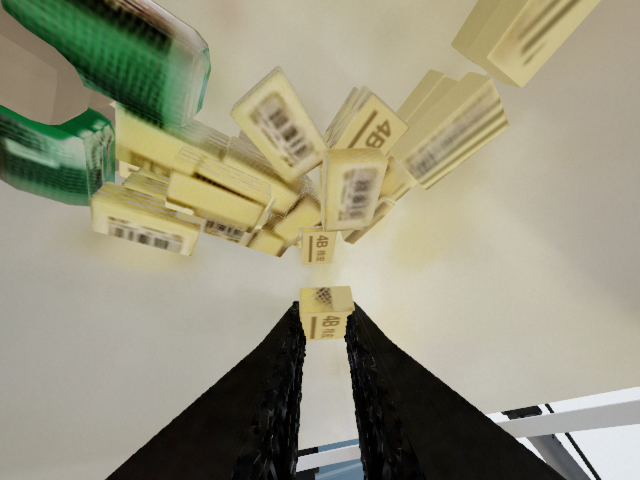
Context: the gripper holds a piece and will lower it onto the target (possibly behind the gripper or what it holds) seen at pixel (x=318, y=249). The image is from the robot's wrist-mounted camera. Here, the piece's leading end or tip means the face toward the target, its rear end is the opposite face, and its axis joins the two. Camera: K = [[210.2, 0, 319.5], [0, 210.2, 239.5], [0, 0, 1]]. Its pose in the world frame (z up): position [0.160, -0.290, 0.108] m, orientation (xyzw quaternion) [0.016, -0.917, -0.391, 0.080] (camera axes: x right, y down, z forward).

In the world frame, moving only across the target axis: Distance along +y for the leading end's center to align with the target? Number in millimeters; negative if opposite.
-4.3
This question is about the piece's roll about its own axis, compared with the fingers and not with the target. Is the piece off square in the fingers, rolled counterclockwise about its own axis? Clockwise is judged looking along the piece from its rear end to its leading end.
no
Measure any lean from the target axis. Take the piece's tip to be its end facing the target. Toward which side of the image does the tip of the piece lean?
Right
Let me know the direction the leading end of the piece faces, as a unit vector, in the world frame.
[-0.05, -0.02, -1.00]
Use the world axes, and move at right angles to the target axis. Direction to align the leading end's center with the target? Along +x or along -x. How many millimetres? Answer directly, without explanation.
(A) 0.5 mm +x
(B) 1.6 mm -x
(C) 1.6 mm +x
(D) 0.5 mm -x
B
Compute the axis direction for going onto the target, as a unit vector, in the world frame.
[0.00, 0.00, -1.00]
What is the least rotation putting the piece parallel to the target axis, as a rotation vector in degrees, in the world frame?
[1, -3, 0]
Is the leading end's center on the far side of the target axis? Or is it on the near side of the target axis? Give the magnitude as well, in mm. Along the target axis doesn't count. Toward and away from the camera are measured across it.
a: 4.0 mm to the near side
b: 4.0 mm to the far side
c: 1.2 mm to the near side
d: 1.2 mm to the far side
b
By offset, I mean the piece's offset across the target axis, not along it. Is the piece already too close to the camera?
No
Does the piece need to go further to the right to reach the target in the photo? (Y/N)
Y
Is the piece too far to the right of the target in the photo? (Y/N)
N
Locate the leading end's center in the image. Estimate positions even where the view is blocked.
(322, 303)
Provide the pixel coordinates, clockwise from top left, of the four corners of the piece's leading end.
(299, 286), (350, 284), (340, 316), (300, 319)
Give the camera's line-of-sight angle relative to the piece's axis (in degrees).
64°
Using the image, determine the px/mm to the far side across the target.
1.2
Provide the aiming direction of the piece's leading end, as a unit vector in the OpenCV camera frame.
[-0.08, -0.73, 0.68]
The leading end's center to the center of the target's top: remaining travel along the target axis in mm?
29.6 mm
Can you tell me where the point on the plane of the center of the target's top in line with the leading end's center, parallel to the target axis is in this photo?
(314, 254)
